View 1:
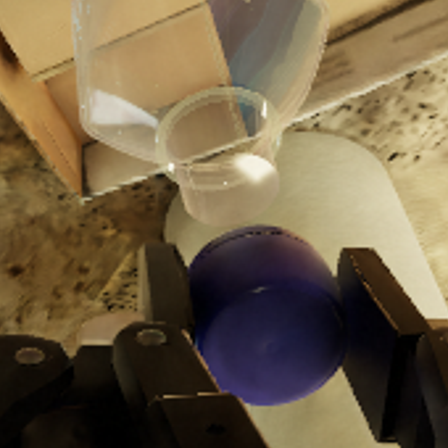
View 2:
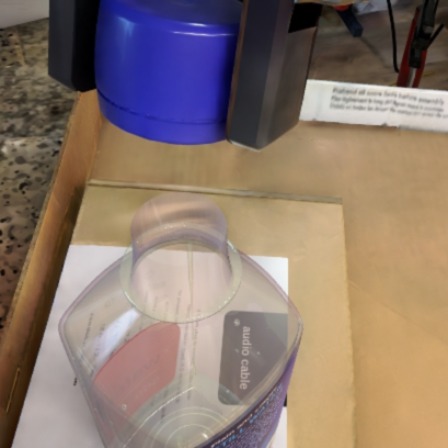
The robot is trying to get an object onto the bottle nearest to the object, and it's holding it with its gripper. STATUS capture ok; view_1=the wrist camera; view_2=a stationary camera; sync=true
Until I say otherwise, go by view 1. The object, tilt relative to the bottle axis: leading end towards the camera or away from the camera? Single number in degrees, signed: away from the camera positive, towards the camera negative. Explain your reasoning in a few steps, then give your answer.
Leading end at x=253, y=287
20 mm back along its center line: x=270, y=342
If it were straight, that would be at x=274, y=367
The difference has a component of 19.6 px towards the camera
At about 3.09 px/mm, that's 19.6 / 3.09 = 6.3 mm
Its rear end leans asin(6.3 / 20) = 18° that way, so its leading end points away from the camera
=> 18
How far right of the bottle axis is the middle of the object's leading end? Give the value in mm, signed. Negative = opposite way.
-0.4
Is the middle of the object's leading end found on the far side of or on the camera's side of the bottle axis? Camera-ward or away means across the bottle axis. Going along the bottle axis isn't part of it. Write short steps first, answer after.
View 1: leading end at x=253, y=287, bottle at x=231, y=191
View 2: leading end at x=176, y=112, bottle at x=179, y=226
Let g be the gap along the axis, d the offset away from view 1's camera, and s the offset to the right in view 1
s ≈ -0.4 mm
In view 1 it looks 20.3 mm out along the axis: 0.69 g + 0.72 d = 20.3
In view 2 it looks 23.0 mm out along the axis: 0.62 g - 0.75 d - 0.22 s = 23.0
Solving: g = 32.9 mm, d = -3.3 mm
=> camera's side
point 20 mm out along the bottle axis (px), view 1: x=246, y=253
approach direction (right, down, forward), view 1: [-0.06, -0.73, 0.68]
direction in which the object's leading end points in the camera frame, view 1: [0.01, -0.48, 0.88]
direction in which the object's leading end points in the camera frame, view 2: [-0.19, 0.82, 0.55]
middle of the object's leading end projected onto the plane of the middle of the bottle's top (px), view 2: x=181, y=215
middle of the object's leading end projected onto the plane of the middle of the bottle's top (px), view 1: x=226, y=181
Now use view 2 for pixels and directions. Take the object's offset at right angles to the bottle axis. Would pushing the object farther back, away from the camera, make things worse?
Yes
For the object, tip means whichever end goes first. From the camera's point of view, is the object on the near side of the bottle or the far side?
The far side.
